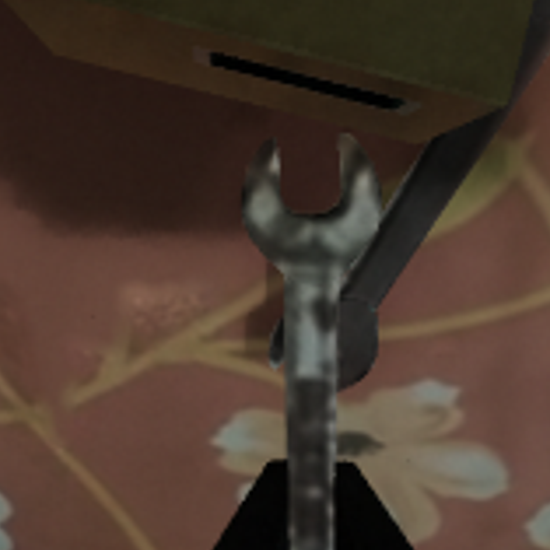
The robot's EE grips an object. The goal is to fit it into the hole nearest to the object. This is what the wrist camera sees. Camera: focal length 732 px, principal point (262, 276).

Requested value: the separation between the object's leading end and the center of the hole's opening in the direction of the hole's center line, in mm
4 mm
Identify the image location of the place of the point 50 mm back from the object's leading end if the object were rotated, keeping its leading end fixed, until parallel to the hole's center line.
(228, 483)
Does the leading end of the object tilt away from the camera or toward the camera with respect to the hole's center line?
Toward
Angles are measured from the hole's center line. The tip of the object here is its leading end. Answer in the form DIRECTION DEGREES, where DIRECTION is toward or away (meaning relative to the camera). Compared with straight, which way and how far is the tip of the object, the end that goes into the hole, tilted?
toward 11
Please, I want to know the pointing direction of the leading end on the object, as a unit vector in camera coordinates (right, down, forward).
[-0.01, -0.97, -0.23]
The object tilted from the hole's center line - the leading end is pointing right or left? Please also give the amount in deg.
Left, 13 degrees
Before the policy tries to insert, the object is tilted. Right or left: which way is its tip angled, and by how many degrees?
Left, 13 degrees
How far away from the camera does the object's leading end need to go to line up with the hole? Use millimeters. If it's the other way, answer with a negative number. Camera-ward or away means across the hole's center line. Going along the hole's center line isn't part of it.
-11
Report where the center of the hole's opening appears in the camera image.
(305, 82)
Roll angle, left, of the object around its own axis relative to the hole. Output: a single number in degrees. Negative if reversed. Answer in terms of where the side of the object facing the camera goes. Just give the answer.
7
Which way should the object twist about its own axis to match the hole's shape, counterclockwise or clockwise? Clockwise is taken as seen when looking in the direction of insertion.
Clockwise
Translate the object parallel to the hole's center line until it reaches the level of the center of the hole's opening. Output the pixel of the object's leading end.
(317, 103)
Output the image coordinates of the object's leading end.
(310, 133)
